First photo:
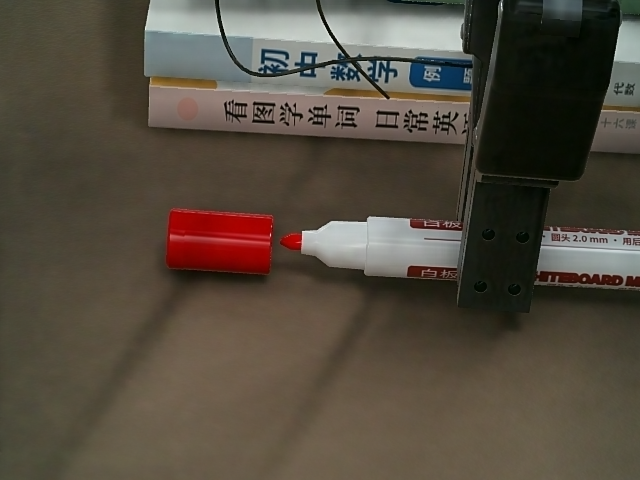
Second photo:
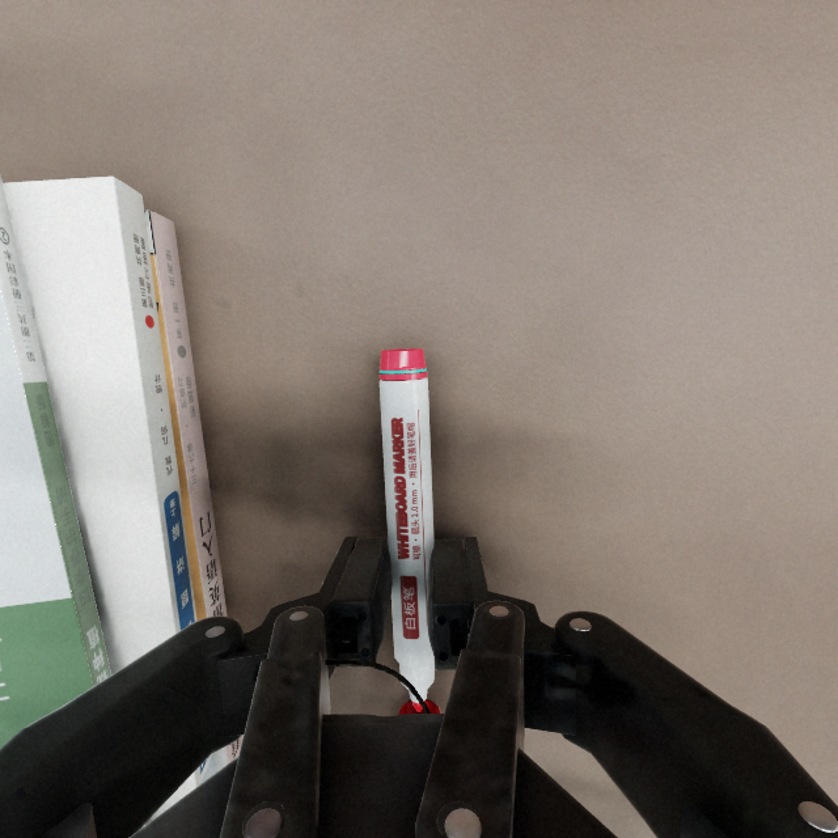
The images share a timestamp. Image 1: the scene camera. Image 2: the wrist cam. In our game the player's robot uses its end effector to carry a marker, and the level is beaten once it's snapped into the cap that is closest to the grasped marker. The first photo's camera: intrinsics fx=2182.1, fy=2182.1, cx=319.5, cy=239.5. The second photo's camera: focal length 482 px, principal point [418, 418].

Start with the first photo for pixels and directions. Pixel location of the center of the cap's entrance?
[271, 245]

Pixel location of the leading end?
[280, 241]

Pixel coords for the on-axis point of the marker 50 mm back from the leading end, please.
[458, 250]

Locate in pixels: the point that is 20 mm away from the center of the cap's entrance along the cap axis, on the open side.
[342, 249]

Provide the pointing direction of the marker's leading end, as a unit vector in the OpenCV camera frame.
[-1.00, -0.05, -0.01]

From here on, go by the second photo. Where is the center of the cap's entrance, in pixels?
[419, 713]

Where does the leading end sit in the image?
[419, 710]

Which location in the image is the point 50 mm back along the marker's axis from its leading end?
[413, 590]

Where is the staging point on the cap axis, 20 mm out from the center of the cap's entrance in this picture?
[416, 666]

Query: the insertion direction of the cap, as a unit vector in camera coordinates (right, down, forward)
[0.04, 0.99, 0.15]

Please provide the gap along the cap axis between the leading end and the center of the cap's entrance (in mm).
2 mm

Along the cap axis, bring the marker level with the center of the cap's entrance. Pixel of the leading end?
[419, 716]

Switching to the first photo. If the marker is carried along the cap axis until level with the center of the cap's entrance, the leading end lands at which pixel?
[271, 240]

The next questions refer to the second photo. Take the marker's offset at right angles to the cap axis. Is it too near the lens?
Yes

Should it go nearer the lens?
No

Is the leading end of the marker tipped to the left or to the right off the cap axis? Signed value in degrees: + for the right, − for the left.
0

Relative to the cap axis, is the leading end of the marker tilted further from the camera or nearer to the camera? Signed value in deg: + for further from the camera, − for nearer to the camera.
1

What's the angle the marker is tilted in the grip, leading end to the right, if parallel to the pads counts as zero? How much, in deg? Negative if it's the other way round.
0

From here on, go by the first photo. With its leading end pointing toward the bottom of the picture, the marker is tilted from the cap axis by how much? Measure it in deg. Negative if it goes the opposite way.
1
